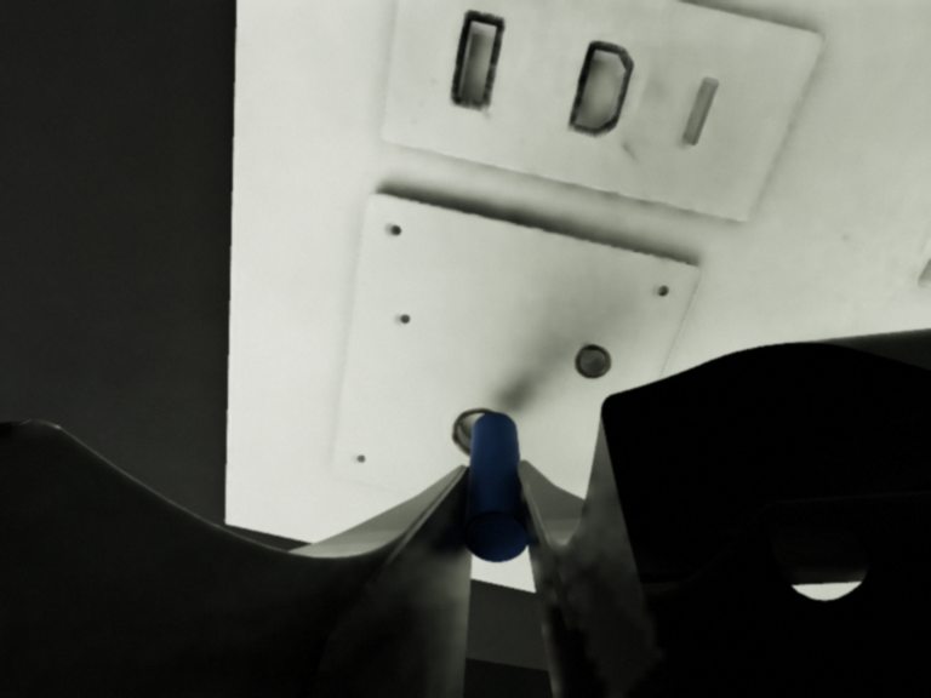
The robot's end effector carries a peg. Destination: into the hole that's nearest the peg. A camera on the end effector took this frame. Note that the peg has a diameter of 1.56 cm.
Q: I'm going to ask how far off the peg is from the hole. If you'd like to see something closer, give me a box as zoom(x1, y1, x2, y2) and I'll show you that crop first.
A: zoom(330, 280, 600, 550)
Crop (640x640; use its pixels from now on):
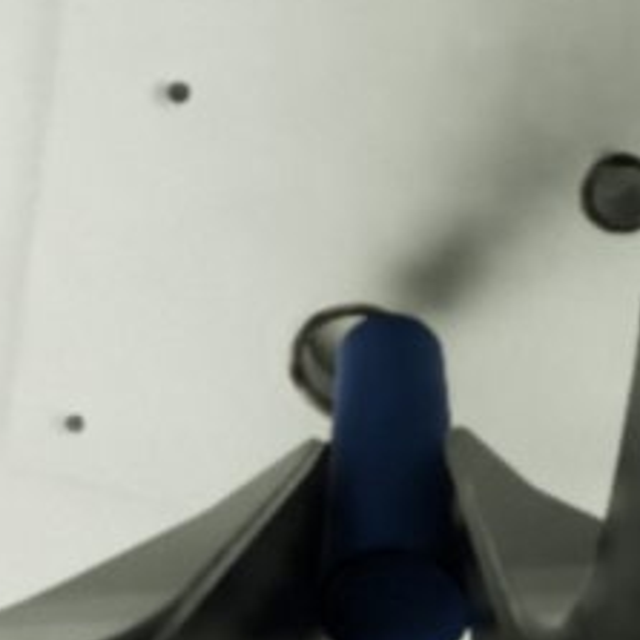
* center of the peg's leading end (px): (390, 358)
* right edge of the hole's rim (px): (410, 366)
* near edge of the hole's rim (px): (358, 315)
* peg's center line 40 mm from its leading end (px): (393, 549)
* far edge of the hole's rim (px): (355, 410)
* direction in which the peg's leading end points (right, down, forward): [0.06, -0.34, 0.94]
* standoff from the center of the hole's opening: 12 mm

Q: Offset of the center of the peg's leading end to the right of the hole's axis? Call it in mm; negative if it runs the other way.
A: +5

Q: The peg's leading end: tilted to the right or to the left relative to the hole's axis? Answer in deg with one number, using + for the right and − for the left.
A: -1

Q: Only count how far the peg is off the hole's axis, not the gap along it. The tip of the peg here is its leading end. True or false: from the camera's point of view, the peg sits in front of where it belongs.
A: True

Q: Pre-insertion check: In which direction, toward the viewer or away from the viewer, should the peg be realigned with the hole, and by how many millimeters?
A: Away from the viewer, 8 mm
